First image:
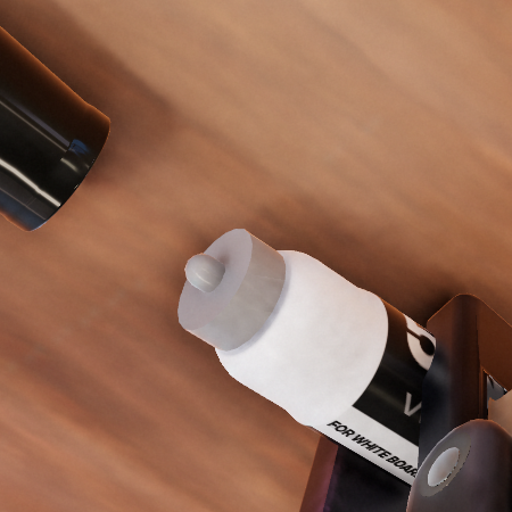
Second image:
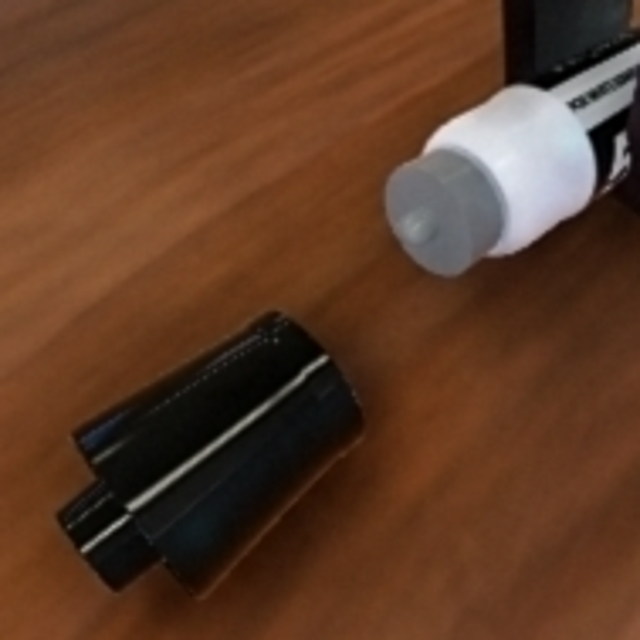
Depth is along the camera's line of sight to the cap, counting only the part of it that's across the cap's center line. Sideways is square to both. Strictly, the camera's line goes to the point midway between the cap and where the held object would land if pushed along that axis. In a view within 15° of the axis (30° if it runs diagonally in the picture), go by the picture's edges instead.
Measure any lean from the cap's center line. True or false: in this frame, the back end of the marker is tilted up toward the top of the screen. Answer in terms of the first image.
True
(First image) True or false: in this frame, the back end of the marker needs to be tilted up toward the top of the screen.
False
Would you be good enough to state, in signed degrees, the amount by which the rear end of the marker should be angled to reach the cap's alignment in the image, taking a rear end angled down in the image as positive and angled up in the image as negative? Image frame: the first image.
+2°
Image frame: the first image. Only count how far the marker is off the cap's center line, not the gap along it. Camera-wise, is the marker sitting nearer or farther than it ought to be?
nearer
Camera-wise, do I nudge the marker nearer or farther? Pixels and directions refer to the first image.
farther
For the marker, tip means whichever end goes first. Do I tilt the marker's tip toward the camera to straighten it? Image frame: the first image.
No.
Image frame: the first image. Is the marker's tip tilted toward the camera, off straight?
Yes.
